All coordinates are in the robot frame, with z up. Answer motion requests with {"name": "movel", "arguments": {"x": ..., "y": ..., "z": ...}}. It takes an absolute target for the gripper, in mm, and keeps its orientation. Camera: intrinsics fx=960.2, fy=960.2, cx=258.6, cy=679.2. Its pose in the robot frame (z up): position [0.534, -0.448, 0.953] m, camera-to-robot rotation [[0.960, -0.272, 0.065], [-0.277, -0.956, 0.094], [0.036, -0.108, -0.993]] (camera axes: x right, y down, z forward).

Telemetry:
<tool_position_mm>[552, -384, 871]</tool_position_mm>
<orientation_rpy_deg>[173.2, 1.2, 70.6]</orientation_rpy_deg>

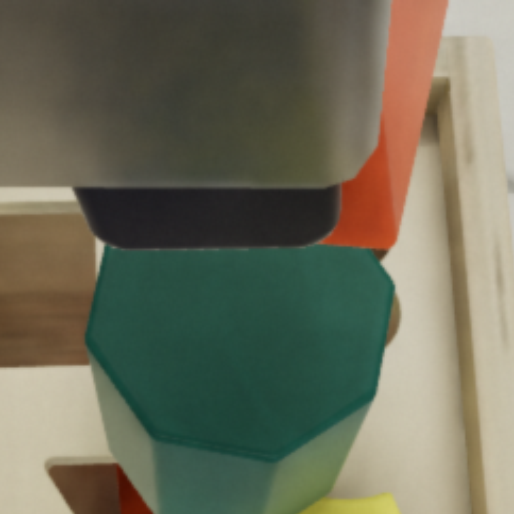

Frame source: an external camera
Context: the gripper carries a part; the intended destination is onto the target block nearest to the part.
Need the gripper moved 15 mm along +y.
{"name": "movel", "arguments": {"x": 552, "y": -369, "z": 871}}
